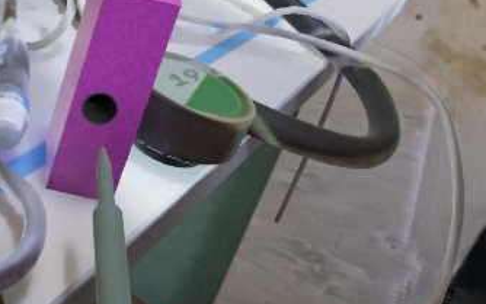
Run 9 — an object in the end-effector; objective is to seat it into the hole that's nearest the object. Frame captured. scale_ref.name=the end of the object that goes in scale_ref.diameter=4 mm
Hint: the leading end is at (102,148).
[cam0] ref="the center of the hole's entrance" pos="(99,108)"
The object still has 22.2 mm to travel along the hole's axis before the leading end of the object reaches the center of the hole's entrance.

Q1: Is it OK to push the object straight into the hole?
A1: Not yet. Swing the object's rear end 4° toward the camera, pivoting on its leading end. Then guide it straight in.
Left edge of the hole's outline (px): (83,110)
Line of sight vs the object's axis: 36°
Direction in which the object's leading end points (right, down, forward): [0.02, -0.50, 0.87]
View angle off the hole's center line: 29°
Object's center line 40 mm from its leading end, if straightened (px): (110,242)
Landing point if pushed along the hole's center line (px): (98,108)
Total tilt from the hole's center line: 4°
